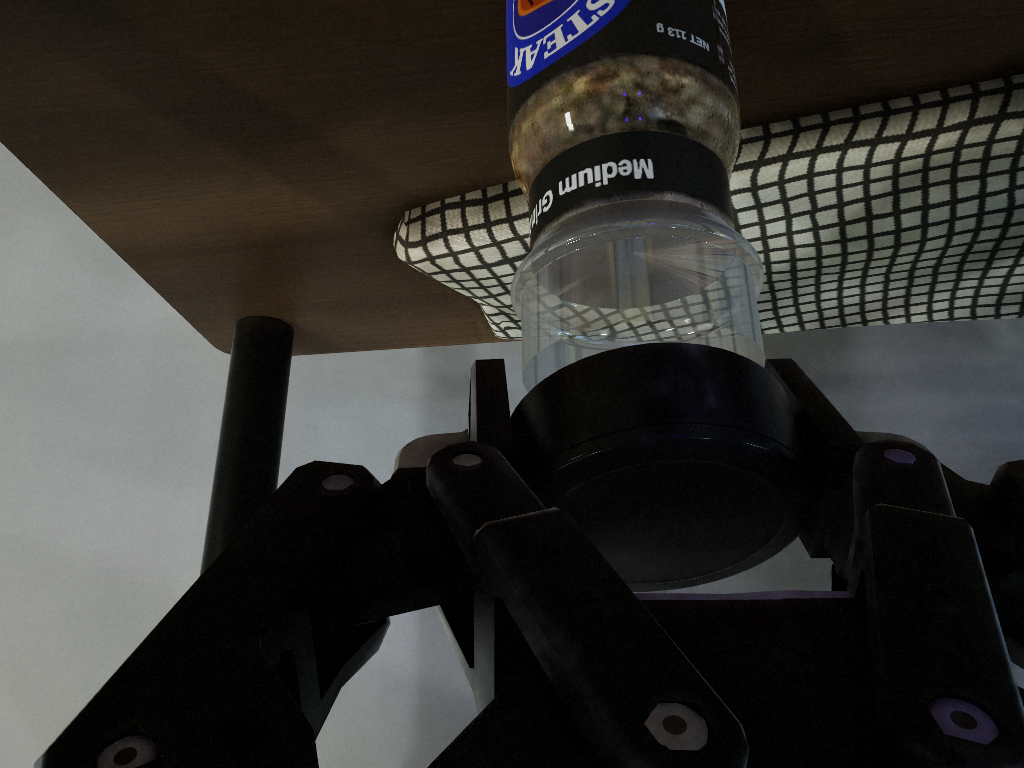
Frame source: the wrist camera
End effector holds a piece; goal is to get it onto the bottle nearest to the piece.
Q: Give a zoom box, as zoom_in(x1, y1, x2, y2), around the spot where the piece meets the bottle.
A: zoom_in(270, 70, 860, 660)
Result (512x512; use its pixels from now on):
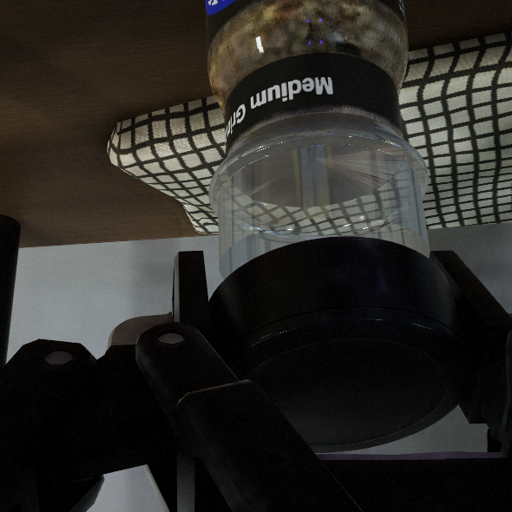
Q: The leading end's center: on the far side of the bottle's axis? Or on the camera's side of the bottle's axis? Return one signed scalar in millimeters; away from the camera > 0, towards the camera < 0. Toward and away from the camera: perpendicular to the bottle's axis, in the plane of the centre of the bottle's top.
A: -7
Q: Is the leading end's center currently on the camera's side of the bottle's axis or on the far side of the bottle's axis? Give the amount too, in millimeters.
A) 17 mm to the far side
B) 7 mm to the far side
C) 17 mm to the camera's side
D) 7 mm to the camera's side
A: D
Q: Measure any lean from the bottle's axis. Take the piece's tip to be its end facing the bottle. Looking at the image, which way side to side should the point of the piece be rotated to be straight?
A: Right
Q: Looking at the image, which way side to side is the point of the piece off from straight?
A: Left
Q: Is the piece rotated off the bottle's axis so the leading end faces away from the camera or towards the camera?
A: Away
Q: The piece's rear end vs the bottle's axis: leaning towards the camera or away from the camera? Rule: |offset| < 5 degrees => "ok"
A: Towards
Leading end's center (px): (325, 317)
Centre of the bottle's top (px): (317, 199)
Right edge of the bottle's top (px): (429, 189)
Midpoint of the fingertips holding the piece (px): (311, 285)
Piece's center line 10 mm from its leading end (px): (332, 357)
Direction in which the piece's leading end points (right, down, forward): [-0.03, -0.77, 0.64]
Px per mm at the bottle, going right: 4.2
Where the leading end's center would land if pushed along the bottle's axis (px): (315, 185)
